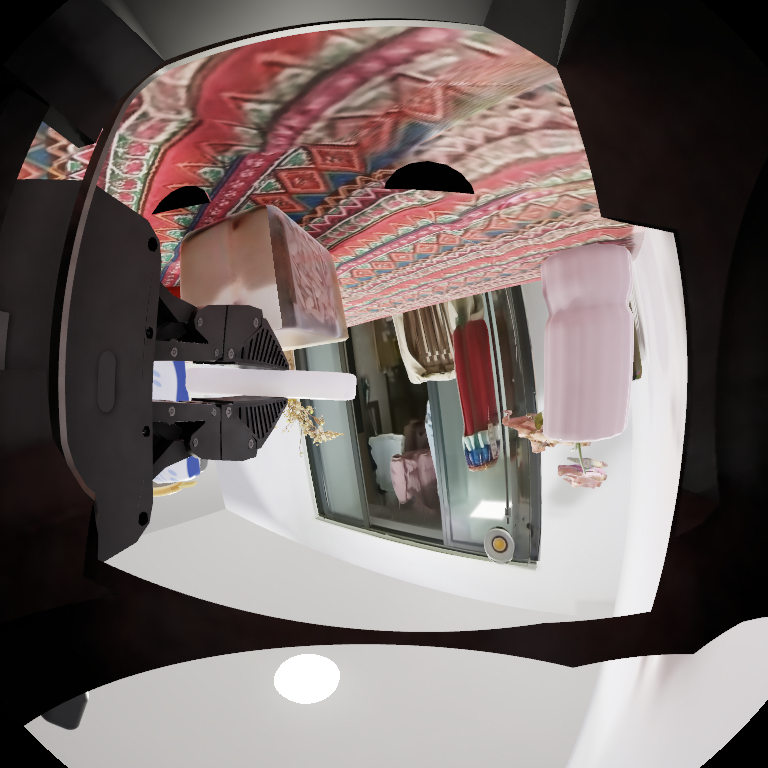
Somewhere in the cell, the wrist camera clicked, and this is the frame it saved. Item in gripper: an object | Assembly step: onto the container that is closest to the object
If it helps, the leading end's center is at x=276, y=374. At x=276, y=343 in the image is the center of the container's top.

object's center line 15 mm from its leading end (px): x=276, y=391
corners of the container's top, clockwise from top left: x=180, y=349, x=287, y=324, x=351, y=340, x=270, y=353
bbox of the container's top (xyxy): [180, 324, 351, 353]
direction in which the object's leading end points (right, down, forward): [0.03, -1.00, 0.03]
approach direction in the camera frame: [-0.13, -0.99, -0.03]
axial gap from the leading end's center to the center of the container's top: 29.2 mm
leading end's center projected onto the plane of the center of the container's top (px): x=273, y=340
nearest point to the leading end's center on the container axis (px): x=280, y=374
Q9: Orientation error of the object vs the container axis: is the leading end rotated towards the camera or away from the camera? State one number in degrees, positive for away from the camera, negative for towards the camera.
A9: 0
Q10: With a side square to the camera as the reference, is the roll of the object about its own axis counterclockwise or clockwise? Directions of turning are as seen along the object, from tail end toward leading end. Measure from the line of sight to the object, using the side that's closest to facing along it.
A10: counterclockwise
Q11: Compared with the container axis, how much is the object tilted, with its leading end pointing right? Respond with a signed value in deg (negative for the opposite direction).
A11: +10
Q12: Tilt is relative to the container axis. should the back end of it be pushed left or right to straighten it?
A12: right
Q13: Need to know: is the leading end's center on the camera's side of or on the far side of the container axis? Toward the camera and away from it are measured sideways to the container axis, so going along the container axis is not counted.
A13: camera's side
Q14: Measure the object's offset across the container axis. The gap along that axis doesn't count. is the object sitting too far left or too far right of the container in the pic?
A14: too far left
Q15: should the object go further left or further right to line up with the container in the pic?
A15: further right
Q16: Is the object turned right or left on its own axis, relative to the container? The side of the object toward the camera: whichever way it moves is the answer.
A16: right
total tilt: 10 deg
